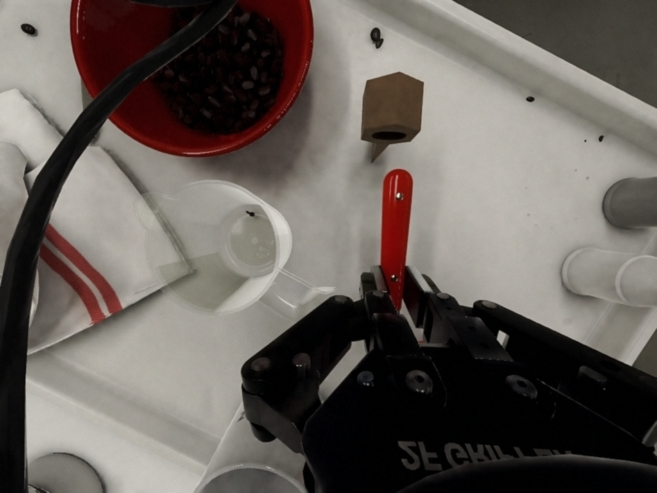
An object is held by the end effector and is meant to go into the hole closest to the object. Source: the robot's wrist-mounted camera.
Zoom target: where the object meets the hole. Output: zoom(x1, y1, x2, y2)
zoom(320, 100, 510, 290)
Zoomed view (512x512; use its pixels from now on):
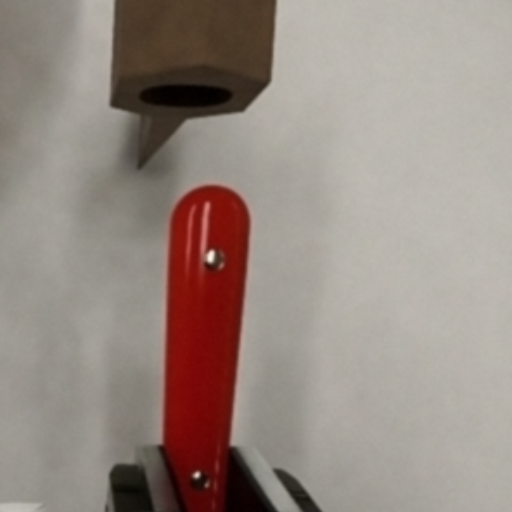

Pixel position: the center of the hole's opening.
(185, 96)

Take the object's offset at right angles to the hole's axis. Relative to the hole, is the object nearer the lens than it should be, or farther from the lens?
Nearer

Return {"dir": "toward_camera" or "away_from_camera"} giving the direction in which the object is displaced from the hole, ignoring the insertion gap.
{"dir": "toward_camera"}

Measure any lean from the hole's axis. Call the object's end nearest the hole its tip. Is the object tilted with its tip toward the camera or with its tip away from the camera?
It's tilted 3.6° with its tip toward the camera.

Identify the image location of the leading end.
(212, 185)

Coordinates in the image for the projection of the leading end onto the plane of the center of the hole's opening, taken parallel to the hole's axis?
(218, 86)

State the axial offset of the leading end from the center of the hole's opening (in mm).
21 mm
